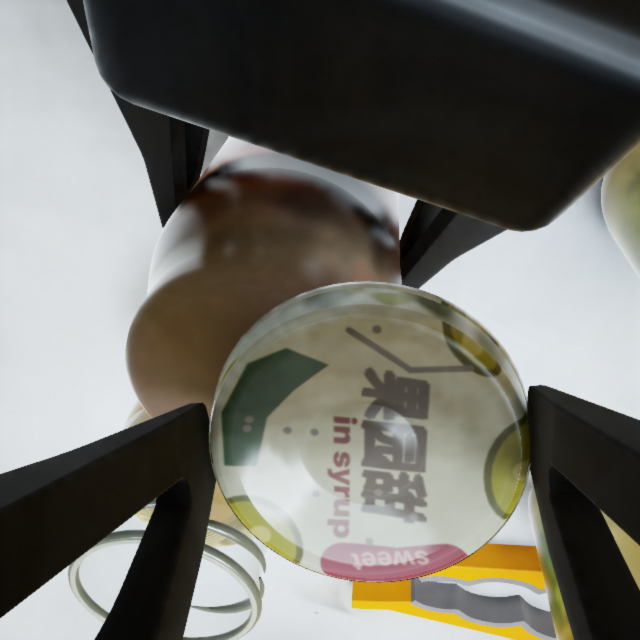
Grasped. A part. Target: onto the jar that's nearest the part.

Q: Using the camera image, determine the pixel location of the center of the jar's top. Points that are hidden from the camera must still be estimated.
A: (246, 390)
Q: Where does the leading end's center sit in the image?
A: (367, 429)
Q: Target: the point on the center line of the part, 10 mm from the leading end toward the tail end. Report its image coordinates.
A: (365, 459)
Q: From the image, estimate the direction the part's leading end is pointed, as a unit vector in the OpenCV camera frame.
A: [0.10, -0.35, 0.93]
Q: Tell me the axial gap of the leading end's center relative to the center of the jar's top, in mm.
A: 9.0 mm
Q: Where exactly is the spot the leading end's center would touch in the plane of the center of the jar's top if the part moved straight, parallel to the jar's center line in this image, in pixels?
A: (368, 397)
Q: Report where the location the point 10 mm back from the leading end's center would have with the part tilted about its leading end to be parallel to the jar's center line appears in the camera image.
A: (365, 470)
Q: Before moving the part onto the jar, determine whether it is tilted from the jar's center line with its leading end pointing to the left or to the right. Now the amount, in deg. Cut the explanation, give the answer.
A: right, 2.5 deg
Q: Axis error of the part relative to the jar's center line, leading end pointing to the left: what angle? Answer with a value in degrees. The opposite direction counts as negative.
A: -2.5
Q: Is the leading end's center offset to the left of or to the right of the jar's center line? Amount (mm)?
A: right, 24.5 mm
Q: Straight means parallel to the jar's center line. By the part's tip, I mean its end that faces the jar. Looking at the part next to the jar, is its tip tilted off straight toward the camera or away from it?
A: Its tip is tilted off away from the camera.
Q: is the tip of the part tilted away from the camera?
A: yes
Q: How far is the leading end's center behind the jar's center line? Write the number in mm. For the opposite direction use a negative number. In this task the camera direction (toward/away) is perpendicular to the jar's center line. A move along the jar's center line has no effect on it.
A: -3.7
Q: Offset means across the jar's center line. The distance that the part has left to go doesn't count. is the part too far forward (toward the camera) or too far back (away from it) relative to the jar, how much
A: too far forward, 3.7 mm
